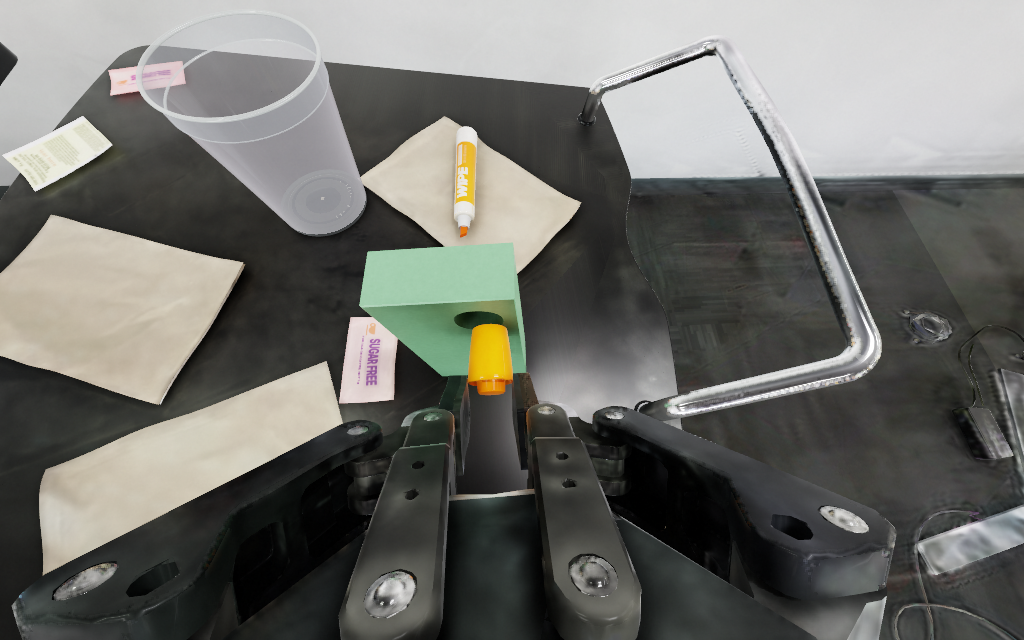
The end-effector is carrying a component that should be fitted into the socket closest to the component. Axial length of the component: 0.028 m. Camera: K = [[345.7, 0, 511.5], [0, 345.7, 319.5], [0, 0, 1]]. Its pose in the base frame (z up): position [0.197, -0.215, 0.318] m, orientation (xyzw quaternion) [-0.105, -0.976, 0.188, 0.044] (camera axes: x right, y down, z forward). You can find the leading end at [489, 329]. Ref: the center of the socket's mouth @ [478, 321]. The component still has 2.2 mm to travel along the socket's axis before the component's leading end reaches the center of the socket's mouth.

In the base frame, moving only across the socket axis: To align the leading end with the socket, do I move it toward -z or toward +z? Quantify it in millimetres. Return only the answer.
+z, 4 mm
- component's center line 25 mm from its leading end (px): [490, 387]
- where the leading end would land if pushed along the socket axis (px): [489, 324]

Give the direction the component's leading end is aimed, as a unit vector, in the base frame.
[-0.18, -0.98, 0.02]
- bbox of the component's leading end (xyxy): [472, 323, 507, 334]
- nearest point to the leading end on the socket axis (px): [478, 325]

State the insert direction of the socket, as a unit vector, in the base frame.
[-0.20, -0.98, 0.00]
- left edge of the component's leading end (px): [471, 329]

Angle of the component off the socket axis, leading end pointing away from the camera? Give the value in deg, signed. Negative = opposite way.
-1

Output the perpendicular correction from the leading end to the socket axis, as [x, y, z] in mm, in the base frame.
[4.4, -0.9, 4.0]

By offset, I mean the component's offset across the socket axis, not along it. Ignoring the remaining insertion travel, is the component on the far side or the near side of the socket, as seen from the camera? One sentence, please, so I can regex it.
It is on the far side.

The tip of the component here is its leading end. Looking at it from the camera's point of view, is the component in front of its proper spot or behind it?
behind
